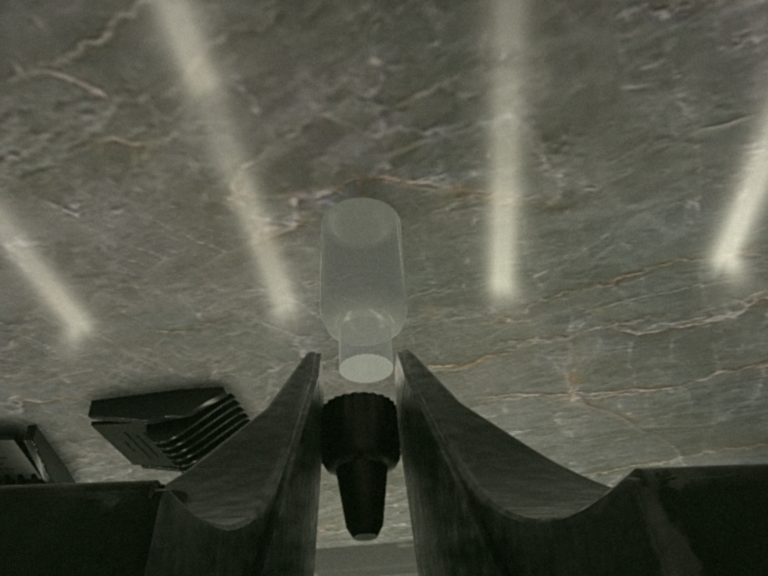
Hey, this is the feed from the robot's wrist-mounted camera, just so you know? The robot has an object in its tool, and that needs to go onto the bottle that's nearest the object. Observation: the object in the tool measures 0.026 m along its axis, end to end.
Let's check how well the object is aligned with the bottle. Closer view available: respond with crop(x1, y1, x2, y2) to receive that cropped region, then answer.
crop(150, 246, 480, 576)
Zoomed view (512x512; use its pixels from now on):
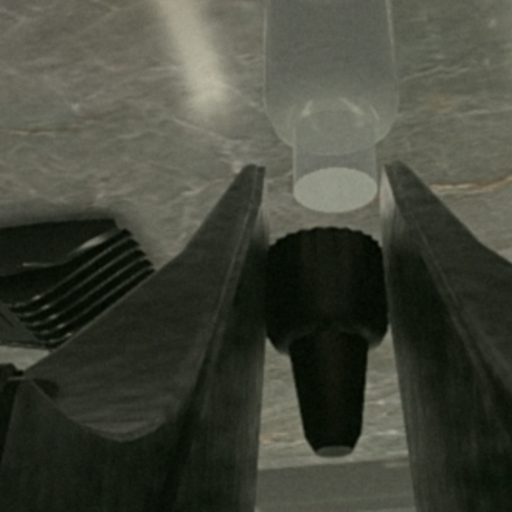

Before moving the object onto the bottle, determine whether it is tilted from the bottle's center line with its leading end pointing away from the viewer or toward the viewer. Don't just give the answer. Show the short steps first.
If it were straight, the object would be seen about 61° from end-on
It's seen about 64° from end-on
Its tail end leans 64 - 61 = 3° away from the viewer, so its leading end points toward the viewer
Answer: Toward

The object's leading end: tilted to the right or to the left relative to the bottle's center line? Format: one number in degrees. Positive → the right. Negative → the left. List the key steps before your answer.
Leading end at [323, 253]
20 mm back along its center line: [331, 405]
If it were straight, that would be at [327, 403]
The difference has a component of 3.8 px to the right
At about 8.41 px/mm, that's 3.8 / 8.41 = 0.5 mm
Its tail end leans asin(0.5 / 20) = 1° that way, so its leading end points to the left
Answer: -1

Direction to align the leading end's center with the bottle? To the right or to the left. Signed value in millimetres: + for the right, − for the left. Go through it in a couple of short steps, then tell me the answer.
Leading end at [323, 253], bottle at [335, 190]
Gap along the axis ≈ 11.5 mm
Pushed straight on, it lands at [321, 178]
Its miss has a component of 13.2 px to the left
Scale that way ≈ 7.28 px/mm
Offset = 13.2 / 7.28 = 1.8 mm
Answer: 1.8

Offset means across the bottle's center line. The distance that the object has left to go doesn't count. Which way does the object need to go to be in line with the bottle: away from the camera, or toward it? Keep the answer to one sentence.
It needs to go away from the camera.

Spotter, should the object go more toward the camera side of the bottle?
No
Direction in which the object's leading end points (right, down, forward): [-0.07, -0.81, 0.59]
